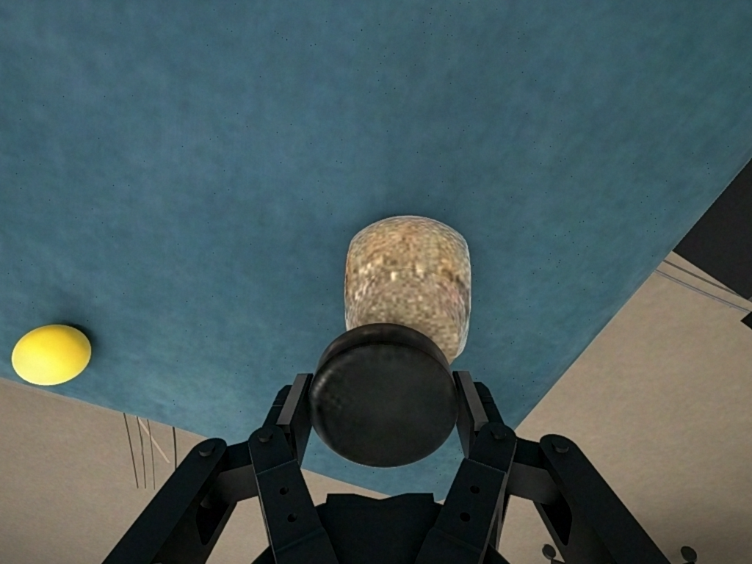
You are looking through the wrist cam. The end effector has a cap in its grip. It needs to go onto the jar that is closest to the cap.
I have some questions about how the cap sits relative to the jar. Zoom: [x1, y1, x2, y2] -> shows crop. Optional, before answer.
[300, 250, 550, 500]
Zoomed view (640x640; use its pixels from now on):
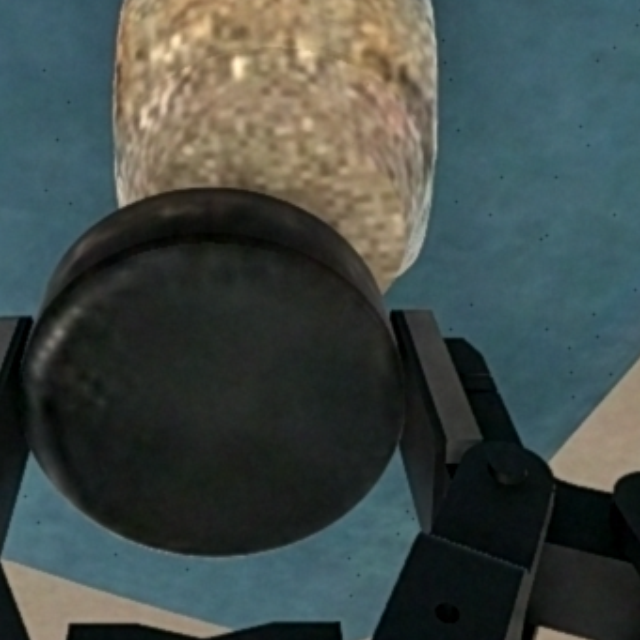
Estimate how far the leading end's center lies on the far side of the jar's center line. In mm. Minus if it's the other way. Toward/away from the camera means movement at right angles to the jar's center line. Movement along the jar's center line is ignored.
+8
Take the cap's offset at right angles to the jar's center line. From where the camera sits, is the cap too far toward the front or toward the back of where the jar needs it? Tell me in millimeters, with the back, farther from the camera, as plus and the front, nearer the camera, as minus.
+8 mm
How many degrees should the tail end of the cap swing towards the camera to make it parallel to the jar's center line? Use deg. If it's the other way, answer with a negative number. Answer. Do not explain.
-9
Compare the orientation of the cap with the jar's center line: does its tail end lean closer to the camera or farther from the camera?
closer
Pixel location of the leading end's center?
[212, 344]
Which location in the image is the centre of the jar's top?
[270, 239]
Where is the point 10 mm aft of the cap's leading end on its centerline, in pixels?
[211, 378]
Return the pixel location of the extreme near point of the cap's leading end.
[218, 185]
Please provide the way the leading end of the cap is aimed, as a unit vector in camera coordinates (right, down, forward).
[0.03, -0.33, 0.94]
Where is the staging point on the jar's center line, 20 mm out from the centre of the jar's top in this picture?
[269, 307]
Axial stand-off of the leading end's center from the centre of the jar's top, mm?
22 mm
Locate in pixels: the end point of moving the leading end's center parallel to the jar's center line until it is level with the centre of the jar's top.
[219, 266]
